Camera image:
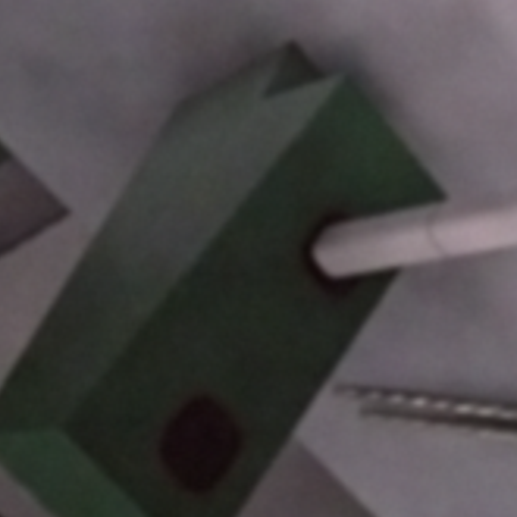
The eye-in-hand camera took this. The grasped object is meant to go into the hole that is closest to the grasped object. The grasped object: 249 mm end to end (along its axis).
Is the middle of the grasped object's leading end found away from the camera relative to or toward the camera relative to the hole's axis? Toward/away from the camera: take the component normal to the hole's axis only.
Toward
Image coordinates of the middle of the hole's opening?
[337, 254]
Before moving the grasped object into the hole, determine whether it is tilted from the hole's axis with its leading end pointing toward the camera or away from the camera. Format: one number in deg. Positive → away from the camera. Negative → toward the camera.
-2
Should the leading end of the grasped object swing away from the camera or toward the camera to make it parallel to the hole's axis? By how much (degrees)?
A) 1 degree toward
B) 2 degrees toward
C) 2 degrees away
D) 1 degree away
C
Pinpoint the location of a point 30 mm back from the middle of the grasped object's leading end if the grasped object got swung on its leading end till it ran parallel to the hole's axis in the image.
[459, 226]
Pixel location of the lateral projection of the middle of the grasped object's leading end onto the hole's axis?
[351, 252]
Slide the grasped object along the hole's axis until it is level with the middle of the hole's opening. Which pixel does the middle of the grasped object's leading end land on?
[315, 254]
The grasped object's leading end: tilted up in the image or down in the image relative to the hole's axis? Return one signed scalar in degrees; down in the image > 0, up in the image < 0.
0
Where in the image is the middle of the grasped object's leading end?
[330, 251]
